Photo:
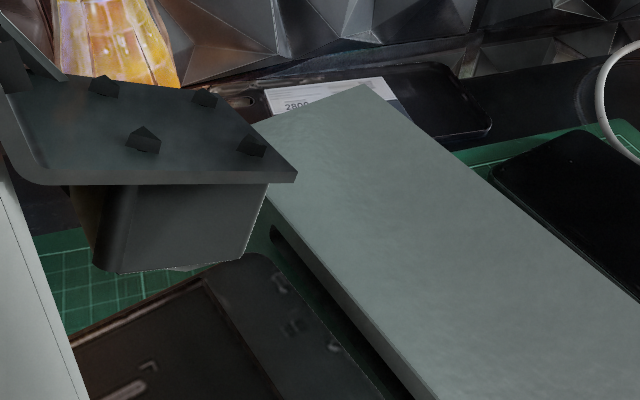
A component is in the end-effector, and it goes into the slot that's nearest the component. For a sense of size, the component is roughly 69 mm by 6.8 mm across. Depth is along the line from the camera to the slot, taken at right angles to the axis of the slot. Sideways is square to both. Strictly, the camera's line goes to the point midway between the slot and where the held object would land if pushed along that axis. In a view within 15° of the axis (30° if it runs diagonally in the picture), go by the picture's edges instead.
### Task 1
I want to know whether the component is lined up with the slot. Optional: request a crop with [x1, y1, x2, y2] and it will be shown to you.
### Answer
[150, 30, 520, 400]
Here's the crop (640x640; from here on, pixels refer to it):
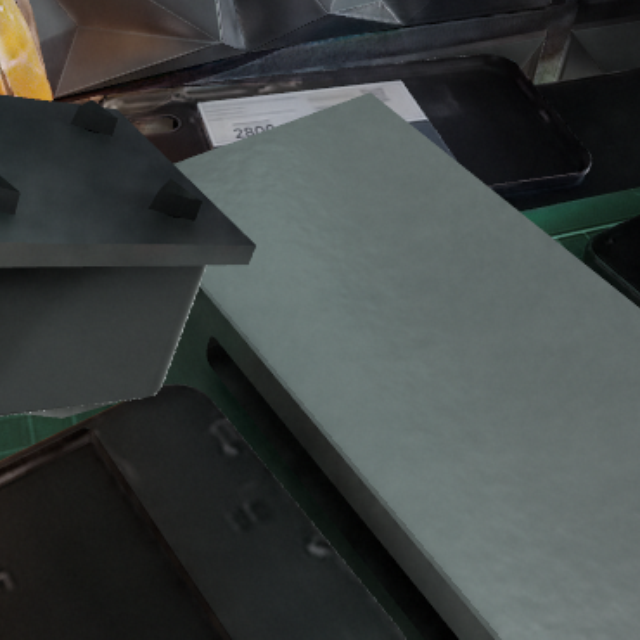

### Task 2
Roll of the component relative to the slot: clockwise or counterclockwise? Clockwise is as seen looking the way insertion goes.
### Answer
counterclockwise

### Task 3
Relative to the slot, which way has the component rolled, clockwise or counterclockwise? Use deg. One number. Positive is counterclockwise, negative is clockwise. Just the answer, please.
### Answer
5

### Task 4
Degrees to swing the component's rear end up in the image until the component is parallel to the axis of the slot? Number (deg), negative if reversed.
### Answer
0

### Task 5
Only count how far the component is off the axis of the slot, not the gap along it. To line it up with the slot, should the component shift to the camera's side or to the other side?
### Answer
the camera's side

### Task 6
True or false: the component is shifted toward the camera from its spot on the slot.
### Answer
False

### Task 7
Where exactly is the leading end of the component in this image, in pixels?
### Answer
(301, 507)

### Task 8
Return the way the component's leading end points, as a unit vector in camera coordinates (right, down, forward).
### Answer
[0.82, -0.39, 0.42]

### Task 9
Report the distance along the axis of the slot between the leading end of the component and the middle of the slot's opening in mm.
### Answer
2.5 mm

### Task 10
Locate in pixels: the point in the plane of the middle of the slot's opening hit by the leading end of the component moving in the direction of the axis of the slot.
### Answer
(314, 499)

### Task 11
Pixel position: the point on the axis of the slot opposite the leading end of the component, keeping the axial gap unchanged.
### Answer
(314, 505)
